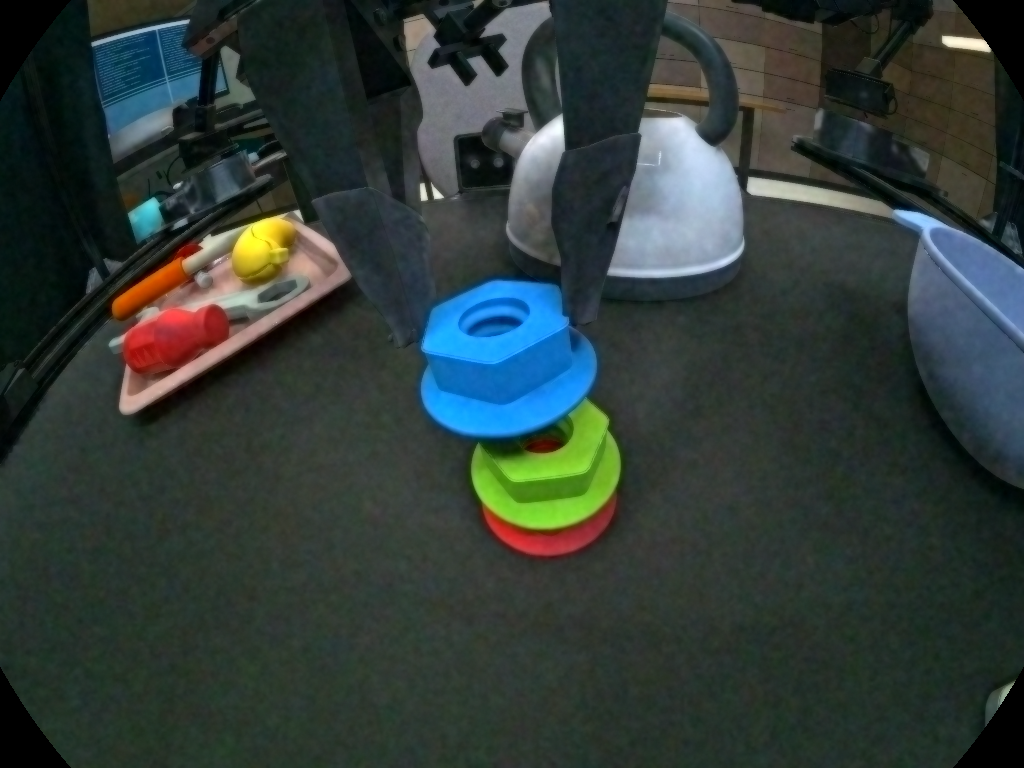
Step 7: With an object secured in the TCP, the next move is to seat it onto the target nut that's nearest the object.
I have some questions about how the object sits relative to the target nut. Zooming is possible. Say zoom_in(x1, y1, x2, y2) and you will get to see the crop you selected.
zoom_in(360, 240, 690, 570)
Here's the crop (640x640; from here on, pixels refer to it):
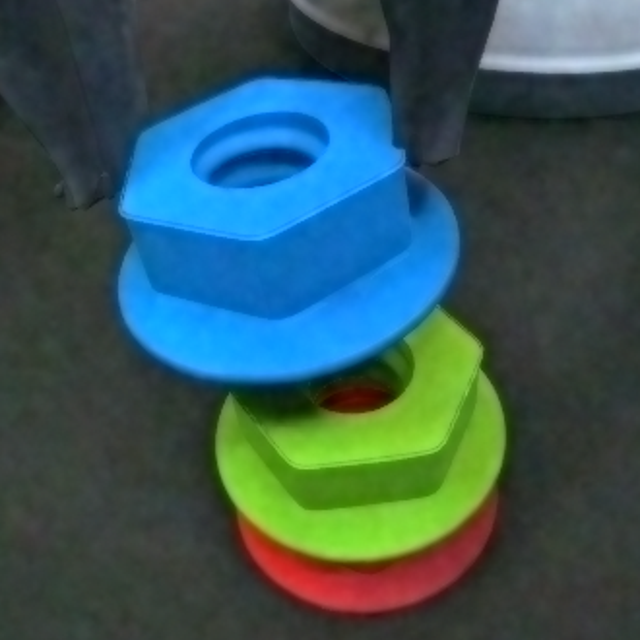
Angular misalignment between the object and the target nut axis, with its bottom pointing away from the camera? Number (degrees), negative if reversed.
-3.1
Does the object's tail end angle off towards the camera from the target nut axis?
No
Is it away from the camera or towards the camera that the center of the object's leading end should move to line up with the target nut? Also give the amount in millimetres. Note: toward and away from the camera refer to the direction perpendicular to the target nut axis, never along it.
Towards, 4.9 mm
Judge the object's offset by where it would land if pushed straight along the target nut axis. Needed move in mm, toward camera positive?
4.9 mm
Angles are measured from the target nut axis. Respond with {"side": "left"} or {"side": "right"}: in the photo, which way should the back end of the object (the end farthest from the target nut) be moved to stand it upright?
{"side": "right"}
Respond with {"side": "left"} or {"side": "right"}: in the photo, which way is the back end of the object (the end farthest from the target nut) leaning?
{"side": "left"}
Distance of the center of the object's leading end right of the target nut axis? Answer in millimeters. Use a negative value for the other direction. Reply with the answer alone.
-5.4
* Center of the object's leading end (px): (286, 257)
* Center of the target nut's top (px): (353, 363)
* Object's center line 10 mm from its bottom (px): (266, 174)
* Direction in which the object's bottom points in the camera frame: [0.18, 0.74, 0.64]
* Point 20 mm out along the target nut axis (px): (340, 216)
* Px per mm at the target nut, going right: 9.5
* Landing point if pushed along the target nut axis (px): (299, 335)
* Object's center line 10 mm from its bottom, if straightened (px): (273, 176)
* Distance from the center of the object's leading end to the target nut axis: 7.3 mm
